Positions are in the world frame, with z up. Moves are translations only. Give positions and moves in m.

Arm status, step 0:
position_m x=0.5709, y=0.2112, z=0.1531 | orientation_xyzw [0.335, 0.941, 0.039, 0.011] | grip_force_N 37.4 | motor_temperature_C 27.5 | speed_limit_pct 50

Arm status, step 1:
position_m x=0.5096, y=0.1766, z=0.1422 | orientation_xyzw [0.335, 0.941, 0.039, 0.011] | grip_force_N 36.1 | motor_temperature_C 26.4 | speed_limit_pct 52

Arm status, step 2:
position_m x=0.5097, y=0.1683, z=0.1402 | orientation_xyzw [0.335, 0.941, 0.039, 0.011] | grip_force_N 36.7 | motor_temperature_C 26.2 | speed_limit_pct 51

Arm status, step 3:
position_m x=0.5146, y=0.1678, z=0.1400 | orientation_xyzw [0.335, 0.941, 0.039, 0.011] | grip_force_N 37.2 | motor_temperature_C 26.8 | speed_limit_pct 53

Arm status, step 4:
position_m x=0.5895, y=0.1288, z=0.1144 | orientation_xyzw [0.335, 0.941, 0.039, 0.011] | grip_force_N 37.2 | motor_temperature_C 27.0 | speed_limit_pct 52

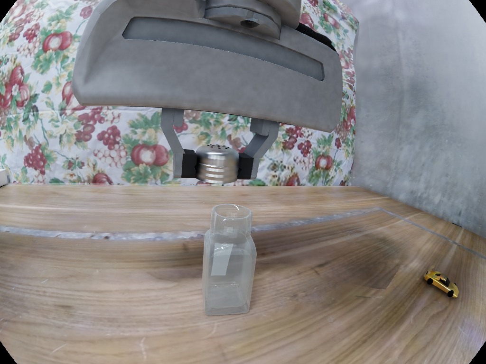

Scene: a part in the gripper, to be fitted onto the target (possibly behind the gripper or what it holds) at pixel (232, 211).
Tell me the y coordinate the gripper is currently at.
0.1288 m
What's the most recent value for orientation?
[0.335, 0.941, 0.039, 0.011]
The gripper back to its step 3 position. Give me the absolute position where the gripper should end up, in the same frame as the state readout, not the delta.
x=0.5146, y=0.1678, z=0.1400
